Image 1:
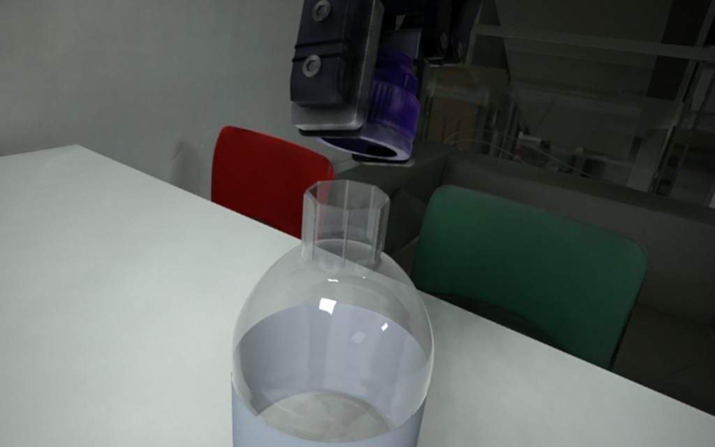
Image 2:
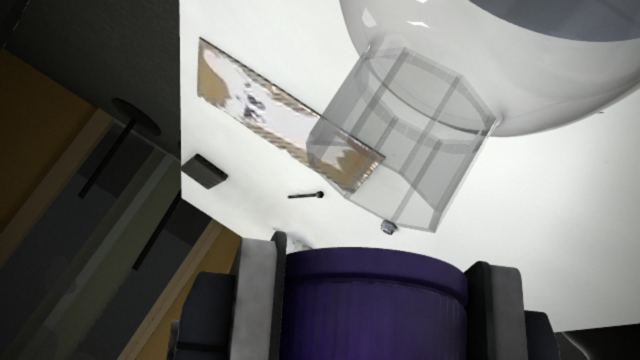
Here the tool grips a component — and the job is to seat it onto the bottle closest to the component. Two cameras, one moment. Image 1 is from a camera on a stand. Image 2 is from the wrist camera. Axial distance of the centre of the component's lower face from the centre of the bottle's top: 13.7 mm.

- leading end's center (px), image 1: [358, 146]
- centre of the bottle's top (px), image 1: [348, 194]
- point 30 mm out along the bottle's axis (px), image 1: [357, 96]
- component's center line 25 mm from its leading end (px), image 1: [377, 69]
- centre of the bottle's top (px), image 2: [371, 187]
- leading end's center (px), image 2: [365, 276]
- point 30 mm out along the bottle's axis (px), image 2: [275, 344]
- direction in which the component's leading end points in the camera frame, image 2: [0.06, -0.92, 0.38]
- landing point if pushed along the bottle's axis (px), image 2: [406, 206]
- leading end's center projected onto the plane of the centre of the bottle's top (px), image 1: [354, 187]

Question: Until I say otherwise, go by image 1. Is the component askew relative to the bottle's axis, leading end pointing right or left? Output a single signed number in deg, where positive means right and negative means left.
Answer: -8

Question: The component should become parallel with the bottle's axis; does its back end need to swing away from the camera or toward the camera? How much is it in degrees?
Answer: toward, 26°

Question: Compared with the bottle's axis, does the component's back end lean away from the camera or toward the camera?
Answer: away

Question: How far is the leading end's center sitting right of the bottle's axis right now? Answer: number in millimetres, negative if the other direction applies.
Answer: +2

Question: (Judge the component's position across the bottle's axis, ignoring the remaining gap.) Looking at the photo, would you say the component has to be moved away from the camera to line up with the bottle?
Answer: No
